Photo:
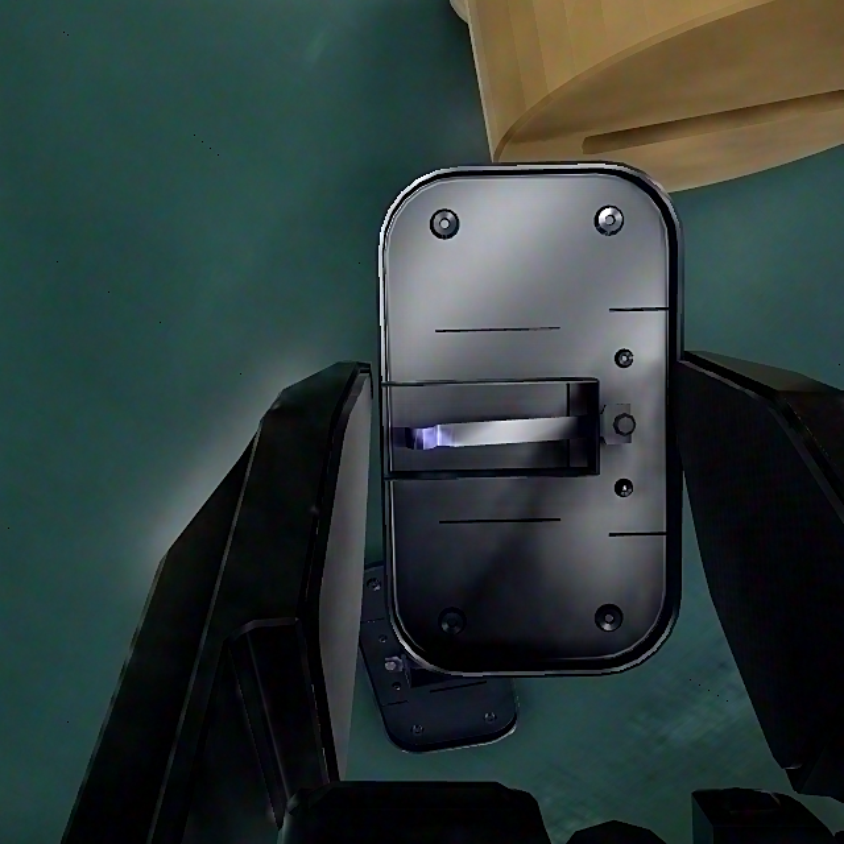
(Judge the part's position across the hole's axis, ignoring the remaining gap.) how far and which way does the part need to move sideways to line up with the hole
27.8 mm right
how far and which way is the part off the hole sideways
27.8 mm left
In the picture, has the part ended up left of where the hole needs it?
Yes
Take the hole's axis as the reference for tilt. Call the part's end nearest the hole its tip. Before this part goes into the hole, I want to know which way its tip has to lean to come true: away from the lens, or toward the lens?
Away from the lens
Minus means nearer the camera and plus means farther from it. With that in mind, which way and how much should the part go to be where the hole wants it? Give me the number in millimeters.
+16.4 mm
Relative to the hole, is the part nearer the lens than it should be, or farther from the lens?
Nearer
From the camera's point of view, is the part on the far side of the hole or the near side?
The near side
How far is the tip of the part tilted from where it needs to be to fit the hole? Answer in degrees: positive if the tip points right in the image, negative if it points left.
+10°
